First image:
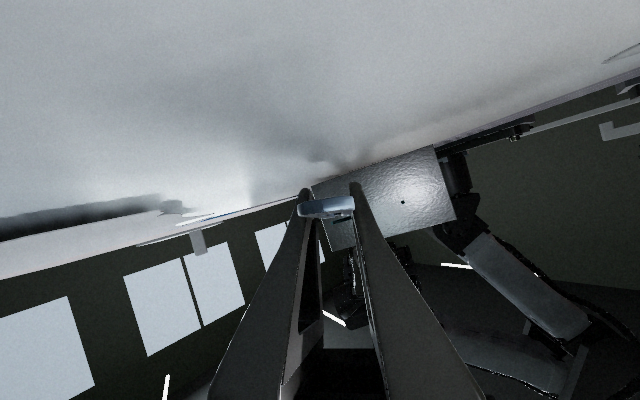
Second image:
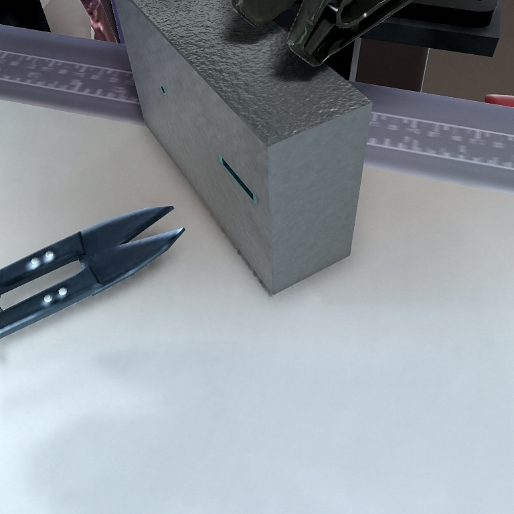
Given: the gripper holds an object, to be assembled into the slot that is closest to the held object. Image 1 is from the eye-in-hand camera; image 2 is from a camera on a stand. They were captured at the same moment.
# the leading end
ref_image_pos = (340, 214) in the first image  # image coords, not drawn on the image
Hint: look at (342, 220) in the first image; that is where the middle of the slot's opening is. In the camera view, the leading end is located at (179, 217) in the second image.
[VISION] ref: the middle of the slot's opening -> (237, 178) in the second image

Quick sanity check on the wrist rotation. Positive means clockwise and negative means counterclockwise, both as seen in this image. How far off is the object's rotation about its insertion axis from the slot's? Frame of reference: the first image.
9°

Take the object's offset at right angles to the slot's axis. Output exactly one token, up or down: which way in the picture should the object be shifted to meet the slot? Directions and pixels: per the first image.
down

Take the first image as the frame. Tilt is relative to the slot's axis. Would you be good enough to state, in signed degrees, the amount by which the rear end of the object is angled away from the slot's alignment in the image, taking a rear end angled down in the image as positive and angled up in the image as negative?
-10°

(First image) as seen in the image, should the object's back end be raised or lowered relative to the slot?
it should be lowered.

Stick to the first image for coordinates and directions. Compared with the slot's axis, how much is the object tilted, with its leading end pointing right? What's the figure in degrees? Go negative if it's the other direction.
-3
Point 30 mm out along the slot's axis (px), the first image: (339, 226)
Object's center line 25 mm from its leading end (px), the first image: (338, 213)
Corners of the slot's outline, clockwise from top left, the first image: (332, 221), (352, 215), (353, 218), (333, 224)
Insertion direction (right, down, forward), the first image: [0.20, -0.07, 0.98]
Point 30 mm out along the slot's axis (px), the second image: (156, 213)
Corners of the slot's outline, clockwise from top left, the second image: (221, 157), (253, 194), (253, 201), (222, 164)
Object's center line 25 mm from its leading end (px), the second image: (112, 250)
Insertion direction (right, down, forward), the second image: [0.86, -0.42, 0.29]
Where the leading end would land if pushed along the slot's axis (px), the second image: (236, 192)
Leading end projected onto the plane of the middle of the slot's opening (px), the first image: (342, 211)

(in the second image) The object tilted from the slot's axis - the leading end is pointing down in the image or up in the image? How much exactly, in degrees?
2 degrees up

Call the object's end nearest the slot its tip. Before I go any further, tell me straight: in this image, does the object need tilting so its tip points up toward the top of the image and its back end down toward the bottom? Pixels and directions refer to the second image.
No

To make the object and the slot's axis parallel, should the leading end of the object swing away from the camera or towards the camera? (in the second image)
Away

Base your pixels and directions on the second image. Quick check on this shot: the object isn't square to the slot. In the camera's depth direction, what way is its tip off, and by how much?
Toward the camera, 10°
